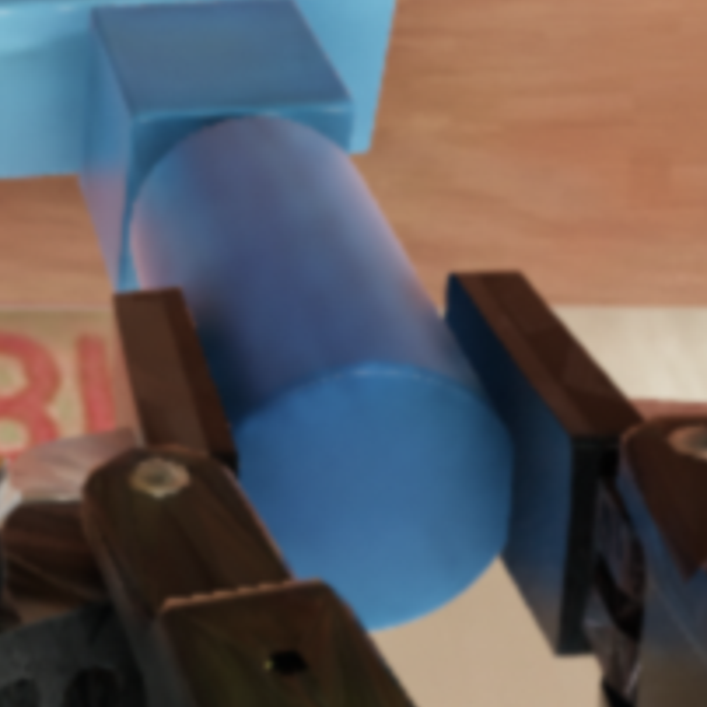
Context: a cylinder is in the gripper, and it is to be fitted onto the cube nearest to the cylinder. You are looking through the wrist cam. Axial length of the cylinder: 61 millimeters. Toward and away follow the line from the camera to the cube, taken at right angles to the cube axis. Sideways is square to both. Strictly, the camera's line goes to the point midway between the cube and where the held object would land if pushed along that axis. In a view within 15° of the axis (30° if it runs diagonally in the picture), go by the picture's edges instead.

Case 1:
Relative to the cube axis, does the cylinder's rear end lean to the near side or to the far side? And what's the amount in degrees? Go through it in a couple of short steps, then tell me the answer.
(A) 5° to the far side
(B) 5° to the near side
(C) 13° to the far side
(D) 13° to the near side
Leading end at (249, 226)
50 mm back along its center line: (334, 443)
If it were straight, that would be at (379, 521)
The difference has a component of 78.3 px to the near side
At about 6.74 px/mm, that's 78.3 / 6.74 = 11.6 mm
Its rear end leans asin(11.6 / 50) = 13° that way, so its leading end points to the far side
Final answer: D
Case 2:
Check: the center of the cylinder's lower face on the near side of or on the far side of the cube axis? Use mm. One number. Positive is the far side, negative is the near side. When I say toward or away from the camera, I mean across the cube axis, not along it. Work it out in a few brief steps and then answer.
Leading end at (249, 226), cube at (234, 210)
Gap along the axis ≈ 7.0 mm
Pushed straight on, it lands at (234, 194)
Its miss has a component of 14.9 px to the near side
Scale that way ≈ 6.03 px/mm
Offset = 14.9 / 6.03 = 2.5 mm
Final answer: -2.5
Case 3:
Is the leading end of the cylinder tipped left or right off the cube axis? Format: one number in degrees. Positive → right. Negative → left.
+1
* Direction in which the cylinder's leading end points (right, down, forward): [-0.03, -0.41, 0.91]
